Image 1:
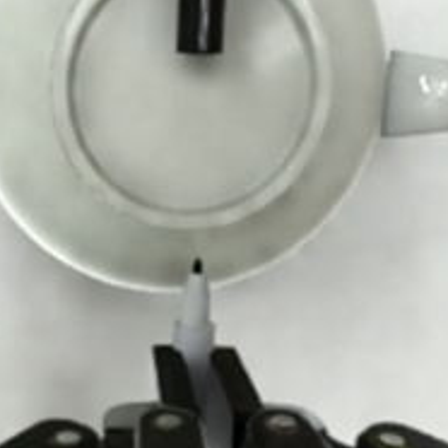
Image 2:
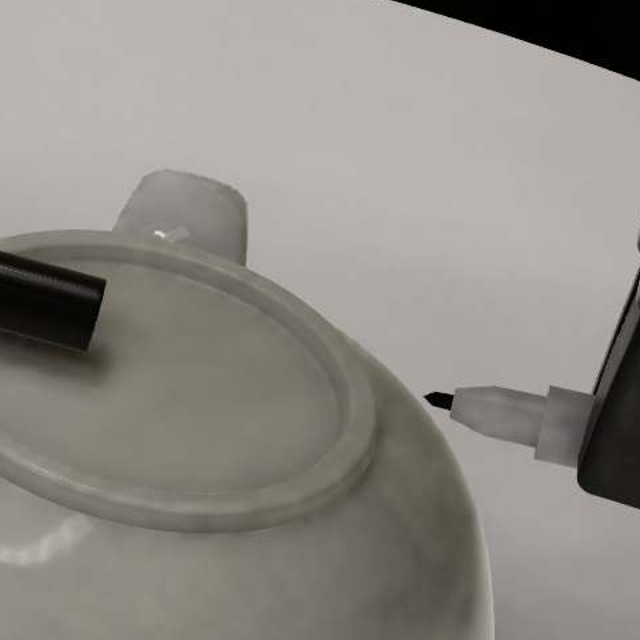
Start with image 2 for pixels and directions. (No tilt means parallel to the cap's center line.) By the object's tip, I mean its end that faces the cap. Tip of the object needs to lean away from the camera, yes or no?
No
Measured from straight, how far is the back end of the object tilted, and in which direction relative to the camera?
2.8°, toward the camera
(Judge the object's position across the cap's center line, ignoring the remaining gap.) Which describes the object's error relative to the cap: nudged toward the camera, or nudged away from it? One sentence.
It's nudged away from the camera.
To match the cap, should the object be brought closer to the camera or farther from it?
Closer
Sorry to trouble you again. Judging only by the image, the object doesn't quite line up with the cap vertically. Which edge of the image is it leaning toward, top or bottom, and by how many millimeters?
Top, 1 mm
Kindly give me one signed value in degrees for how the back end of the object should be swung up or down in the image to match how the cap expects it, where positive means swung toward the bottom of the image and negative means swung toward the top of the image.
+2.8°
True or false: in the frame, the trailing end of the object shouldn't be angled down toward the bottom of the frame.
False
